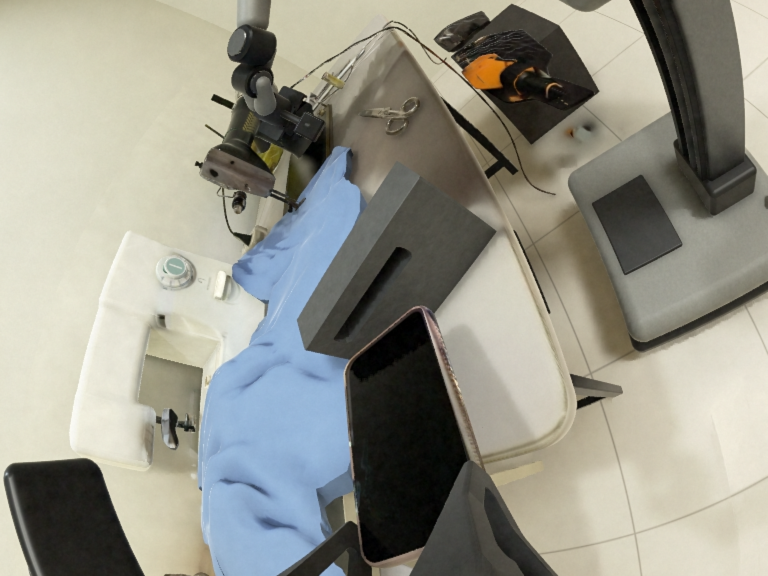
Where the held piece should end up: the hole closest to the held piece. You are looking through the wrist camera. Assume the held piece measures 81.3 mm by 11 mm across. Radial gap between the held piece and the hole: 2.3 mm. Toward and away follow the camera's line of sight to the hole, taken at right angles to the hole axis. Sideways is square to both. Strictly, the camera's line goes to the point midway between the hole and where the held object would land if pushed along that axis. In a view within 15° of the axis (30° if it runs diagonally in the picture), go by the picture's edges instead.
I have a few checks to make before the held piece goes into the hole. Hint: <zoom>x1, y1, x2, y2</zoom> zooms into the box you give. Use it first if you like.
<zoom>210, 116, 670, 576</zoom>
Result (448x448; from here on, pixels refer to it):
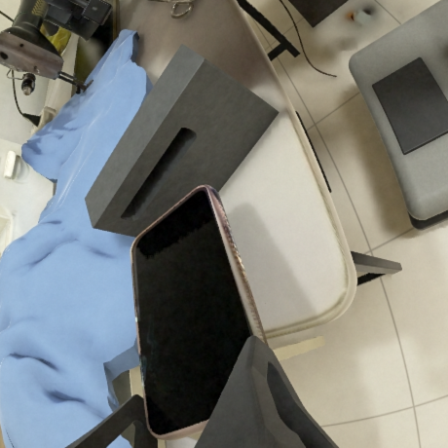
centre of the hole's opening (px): [157, 178]
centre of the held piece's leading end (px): [170, 214]
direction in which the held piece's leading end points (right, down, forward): [-0.12, -0.54, 0.83]
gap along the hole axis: 15.7 mm
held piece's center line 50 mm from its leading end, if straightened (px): [198, 266]
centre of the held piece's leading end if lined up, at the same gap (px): [165, 191]
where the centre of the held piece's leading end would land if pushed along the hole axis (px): [162, 200]
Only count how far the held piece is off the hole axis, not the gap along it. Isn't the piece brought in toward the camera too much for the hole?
No
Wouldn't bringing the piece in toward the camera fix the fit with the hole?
Yes
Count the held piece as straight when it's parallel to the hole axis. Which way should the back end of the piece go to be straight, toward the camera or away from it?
Away from the camera, by 9°.
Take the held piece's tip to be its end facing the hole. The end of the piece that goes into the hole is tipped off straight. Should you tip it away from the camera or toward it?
toward
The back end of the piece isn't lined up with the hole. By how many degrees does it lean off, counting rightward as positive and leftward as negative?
-12°
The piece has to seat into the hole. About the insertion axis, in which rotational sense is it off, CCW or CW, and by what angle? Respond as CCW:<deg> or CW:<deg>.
CW:11
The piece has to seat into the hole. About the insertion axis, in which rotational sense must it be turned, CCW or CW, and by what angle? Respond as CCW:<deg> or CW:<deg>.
CCW:11
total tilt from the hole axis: 15°
